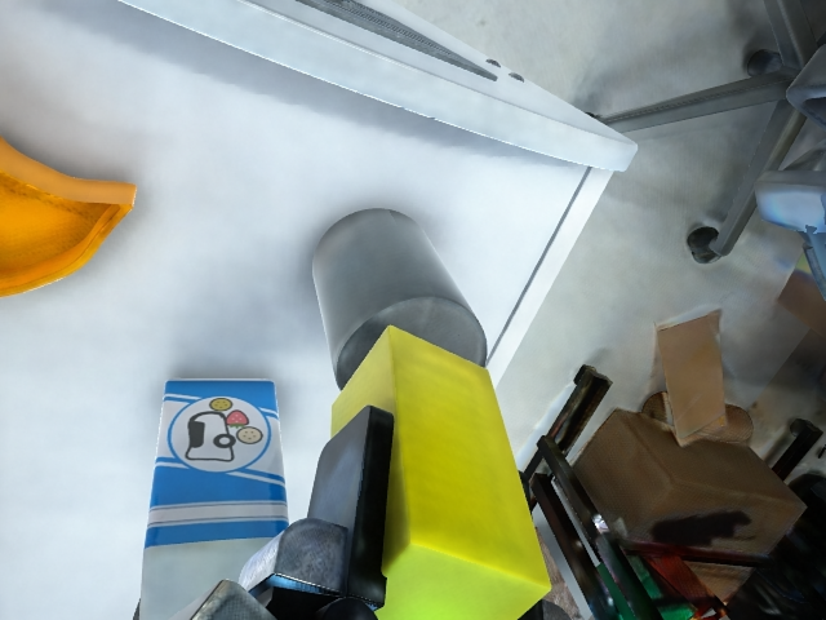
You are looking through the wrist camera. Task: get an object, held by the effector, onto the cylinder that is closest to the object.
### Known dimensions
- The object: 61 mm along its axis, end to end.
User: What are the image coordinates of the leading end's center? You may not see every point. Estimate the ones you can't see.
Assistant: (409, 387)
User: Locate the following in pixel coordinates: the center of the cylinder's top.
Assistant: (413, 363)
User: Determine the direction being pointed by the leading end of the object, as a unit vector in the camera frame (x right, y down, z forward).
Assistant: [-0.09, -0.55, 0.83]
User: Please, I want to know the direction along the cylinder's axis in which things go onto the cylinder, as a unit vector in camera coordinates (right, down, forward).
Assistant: [-0.24, -0.51, 0.82]
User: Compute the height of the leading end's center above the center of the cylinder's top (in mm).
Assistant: 16.4
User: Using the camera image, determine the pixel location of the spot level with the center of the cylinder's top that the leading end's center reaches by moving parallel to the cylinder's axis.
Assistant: (395, 350)
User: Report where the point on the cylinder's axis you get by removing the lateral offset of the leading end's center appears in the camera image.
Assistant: (428, 400)
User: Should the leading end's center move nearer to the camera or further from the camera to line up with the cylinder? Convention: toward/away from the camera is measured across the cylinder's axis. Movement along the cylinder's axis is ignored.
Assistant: further
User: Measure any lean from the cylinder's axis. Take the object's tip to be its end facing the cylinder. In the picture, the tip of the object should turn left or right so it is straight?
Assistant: left
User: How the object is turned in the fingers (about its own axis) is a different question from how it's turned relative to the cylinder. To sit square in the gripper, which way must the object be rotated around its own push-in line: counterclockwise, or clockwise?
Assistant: It must be rotated clockwise, by 2 degrees.
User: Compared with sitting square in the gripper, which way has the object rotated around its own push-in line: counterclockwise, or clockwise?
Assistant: It has rotated counterclockwise, by 2 degrees.
